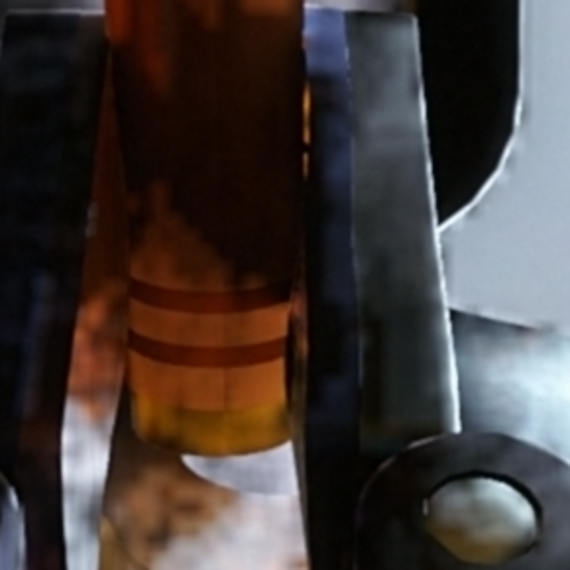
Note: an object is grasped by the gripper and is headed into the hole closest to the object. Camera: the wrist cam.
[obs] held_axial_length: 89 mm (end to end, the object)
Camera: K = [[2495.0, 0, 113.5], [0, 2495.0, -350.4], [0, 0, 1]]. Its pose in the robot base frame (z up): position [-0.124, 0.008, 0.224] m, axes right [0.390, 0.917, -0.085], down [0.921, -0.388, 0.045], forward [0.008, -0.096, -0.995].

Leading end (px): [217, 429]
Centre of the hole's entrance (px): [283, 447]
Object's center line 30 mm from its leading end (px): [207, 87]
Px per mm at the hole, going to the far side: 12.3
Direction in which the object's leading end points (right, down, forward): [0.04, 0.84, 0.53]
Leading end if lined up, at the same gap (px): [283, 427]
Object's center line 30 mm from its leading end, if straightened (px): [206, 91]
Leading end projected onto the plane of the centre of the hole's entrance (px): [218, 449]
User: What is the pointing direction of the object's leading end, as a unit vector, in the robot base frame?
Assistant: [0.80, -0.34, -0.50]
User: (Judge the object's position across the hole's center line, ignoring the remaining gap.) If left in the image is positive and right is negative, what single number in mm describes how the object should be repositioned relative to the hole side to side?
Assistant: -4.3 mm
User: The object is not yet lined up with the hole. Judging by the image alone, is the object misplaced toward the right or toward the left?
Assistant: Toward the left
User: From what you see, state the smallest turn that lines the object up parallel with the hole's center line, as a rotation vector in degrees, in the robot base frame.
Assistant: [0, 1, 0]
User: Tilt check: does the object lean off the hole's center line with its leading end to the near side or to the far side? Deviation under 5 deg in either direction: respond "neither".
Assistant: neither
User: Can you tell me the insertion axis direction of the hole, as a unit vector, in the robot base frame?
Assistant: [0.79, -0.34, -0.51]
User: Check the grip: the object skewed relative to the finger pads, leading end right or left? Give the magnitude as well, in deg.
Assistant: 0 deg
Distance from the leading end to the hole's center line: 4.3 mm
